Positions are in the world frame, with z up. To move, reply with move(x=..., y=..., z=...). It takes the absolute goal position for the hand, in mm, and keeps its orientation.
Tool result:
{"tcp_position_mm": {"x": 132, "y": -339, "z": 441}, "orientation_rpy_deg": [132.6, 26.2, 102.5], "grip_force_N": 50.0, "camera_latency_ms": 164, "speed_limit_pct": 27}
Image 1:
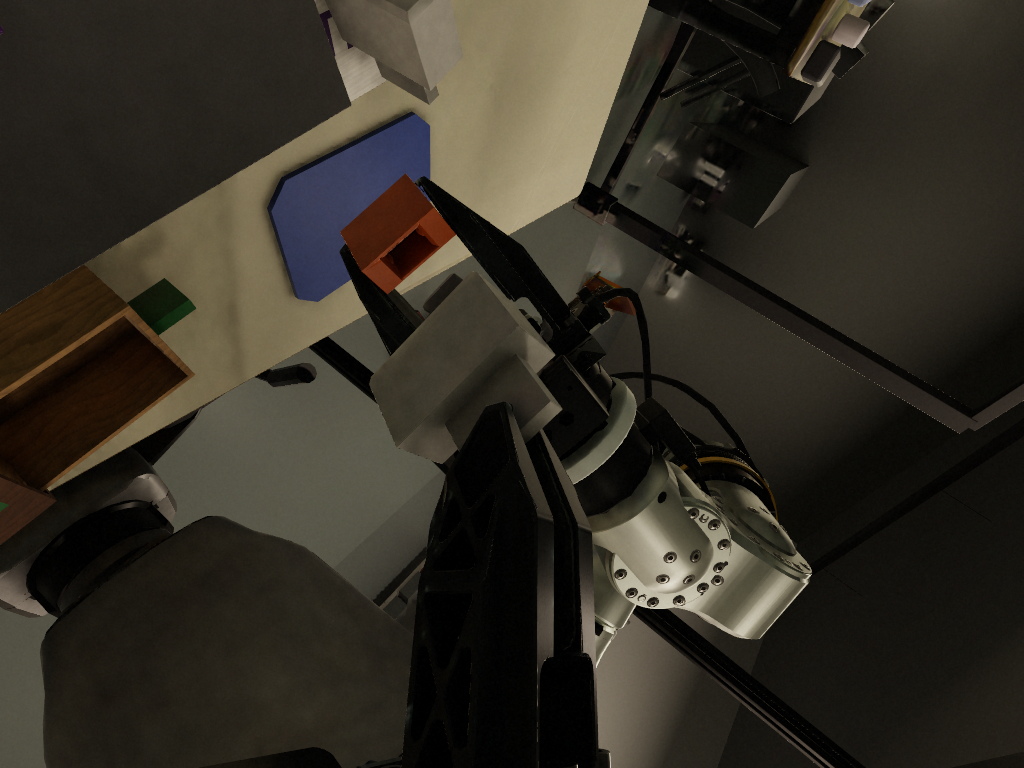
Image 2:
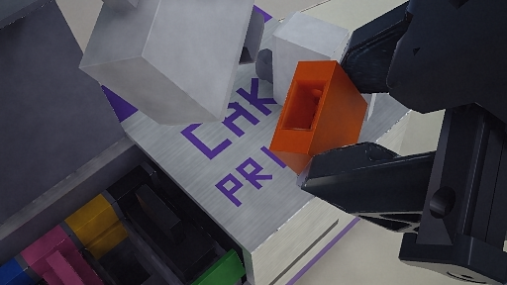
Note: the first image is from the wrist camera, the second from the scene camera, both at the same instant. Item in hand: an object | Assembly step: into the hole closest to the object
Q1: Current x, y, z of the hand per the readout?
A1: {"x": 132, "y": -339, "z": 441}
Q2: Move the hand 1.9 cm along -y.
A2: move(x=132, y=-358, z=441)
